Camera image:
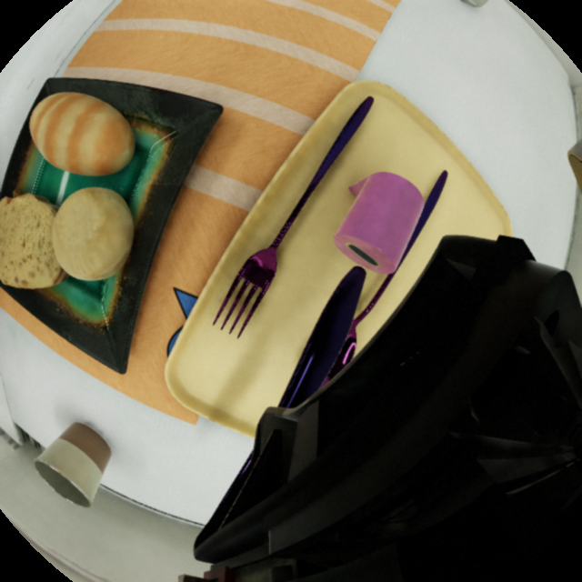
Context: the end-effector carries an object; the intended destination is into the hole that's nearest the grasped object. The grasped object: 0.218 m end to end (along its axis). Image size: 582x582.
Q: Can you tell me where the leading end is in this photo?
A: (361, 266)

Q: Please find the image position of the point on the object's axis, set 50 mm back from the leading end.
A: (318, 357)

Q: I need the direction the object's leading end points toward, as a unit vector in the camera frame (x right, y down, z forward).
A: [0.44, -0.89, 0.07]

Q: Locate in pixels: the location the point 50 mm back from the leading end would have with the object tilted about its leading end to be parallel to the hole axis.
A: (311, 353)

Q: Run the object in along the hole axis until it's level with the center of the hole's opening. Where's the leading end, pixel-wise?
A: (367, 255)

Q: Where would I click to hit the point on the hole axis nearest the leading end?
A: (357, 266)

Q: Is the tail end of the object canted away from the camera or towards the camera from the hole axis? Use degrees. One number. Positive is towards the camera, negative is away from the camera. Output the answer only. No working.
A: -2

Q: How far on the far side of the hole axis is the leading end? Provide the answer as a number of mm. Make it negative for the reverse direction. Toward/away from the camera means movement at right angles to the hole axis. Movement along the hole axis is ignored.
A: -2.4

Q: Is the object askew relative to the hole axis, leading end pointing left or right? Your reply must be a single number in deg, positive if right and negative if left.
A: -5

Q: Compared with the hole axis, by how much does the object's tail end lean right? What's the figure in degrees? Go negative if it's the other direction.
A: 5

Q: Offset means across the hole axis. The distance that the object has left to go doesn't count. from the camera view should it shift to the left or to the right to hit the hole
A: to the left

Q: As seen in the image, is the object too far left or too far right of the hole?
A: Too far right

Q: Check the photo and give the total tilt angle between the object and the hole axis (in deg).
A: 5 degrees
